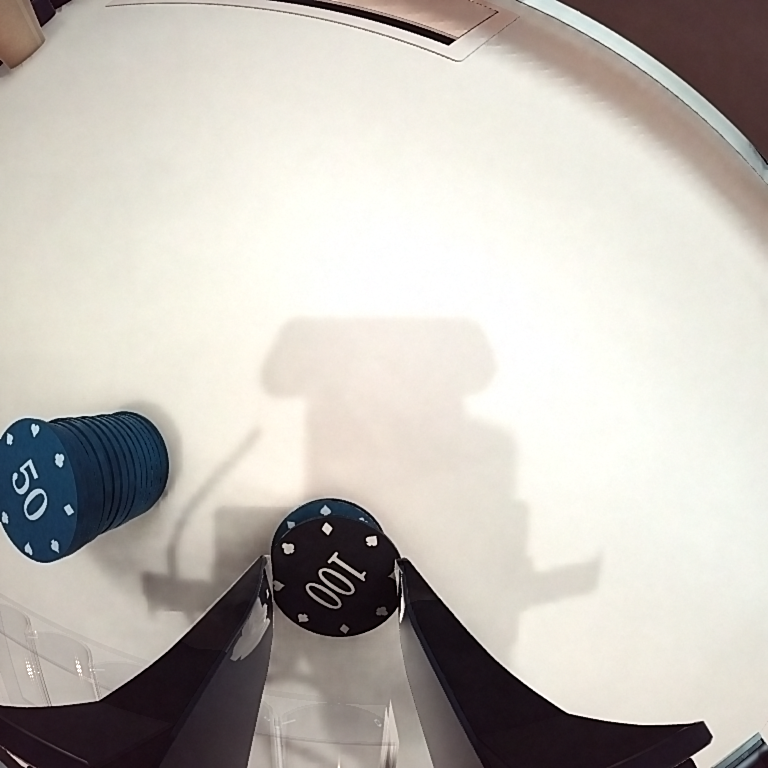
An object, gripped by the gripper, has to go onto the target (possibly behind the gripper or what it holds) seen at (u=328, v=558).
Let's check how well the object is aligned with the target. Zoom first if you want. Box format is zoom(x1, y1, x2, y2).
zoom(220, 480, 440, 700)
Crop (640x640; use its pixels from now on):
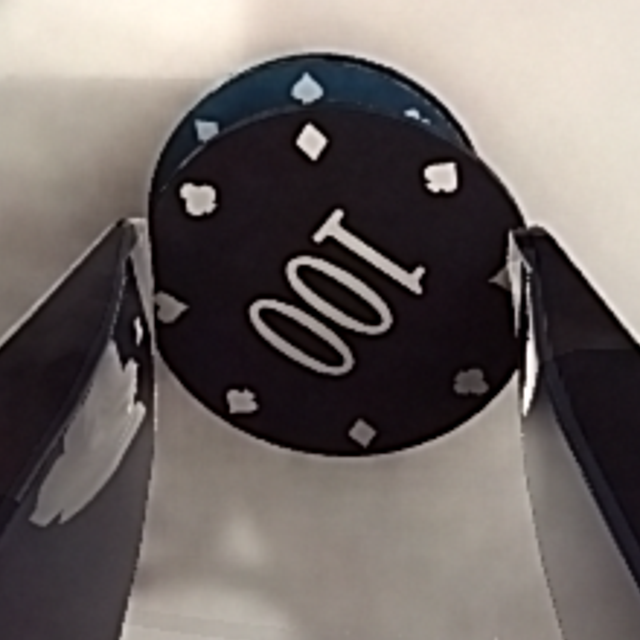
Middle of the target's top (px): (316, 228)
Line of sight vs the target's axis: 17°

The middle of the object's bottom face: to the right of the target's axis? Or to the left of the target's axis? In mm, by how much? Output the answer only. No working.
3 mm right
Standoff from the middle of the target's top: 17 mm
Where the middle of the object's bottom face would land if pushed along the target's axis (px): (346, 233)
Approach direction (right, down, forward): [-0.07, 0.16, 0.98]
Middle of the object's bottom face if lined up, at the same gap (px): (303, 277)
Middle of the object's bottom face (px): (338, 284)

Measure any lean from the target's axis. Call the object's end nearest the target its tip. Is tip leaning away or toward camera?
toward

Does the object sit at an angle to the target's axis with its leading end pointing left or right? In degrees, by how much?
1° left
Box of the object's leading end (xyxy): [144, 101, 535, 441]
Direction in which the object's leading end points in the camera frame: [-0.07, 0.05, 1.00]
